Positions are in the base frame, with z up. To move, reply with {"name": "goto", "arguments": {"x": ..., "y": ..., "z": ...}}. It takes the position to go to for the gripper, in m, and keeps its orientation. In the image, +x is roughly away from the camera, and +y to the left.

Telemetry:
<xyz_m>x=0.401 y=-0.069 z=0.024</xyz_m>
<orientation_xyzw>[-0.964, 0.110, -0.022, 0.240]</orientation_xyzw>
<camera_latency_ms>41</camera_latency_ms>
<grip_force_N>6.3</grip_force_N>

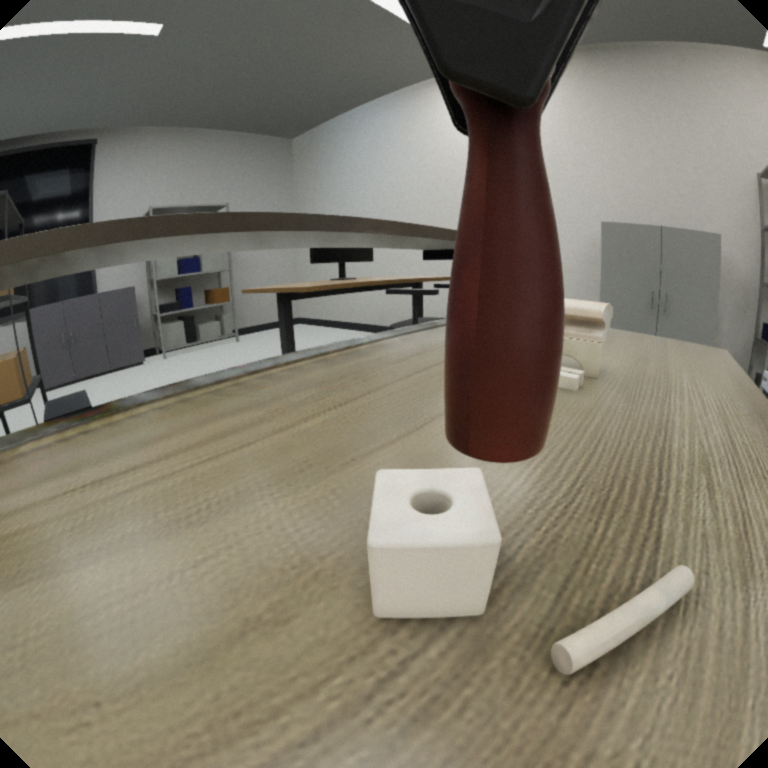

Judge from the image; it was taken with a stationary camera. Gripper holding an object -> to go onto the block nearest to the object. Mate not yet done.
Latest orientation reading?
[-0.964, 0.110, -0.022, 0.240]
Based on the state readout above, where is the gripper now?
x=0.401 y=-0.069 z=0.024
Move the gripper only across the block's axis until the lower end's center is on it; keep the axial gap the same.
{"name": "goto", "arguments": {"x": 0.417, "y": -0.060, "z": 0.024}}
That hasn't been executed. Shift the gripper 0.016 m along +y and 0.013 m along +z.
{"name": "goto", "arguments": {"x": 0.401, "y": -0.053, "z": 0.037}}
